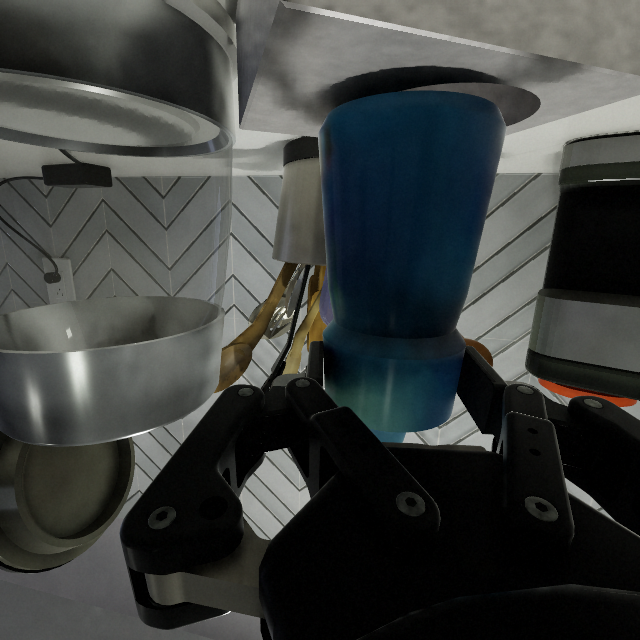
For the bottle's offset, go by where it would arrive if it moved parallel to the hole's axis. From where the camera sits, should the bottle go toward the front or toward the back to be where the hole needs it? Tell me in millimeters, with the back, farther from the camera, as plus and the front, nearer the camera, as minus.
+16.3 mm
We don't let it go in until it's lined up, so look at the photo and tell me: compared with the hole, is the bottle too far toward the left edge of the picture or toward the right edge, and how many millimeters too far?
Toward the left edge, 13.5 mm
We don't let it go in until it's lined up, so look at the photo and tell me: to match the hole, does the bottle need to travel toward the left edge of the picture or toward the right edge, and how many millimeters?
Toward the right edge, 13.5 mm
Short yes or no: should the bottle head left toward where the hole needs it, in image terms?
No
